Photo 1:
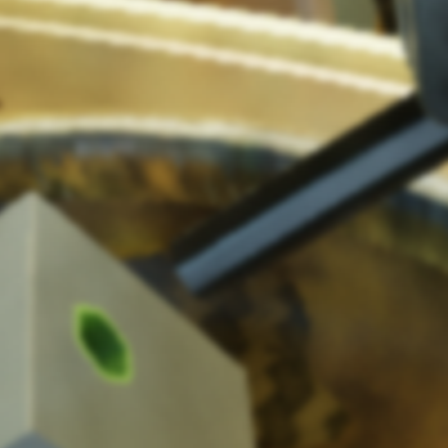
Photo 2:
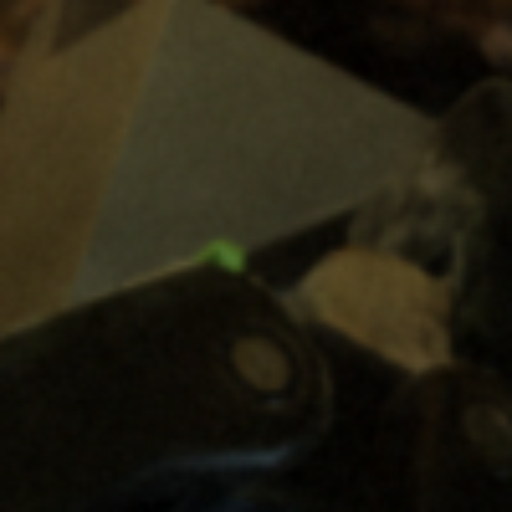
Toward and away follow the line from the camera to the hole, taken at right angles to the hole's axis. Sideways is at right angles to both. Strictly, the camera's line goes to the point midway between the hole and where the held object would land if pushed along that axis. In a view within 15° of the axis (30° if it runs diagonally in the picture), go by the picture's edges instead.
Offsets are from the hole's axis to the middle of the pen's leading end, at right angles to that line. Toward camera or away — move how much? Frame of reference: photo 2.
1.6 mm away from the camera.
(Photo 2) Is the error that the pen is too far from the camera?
No
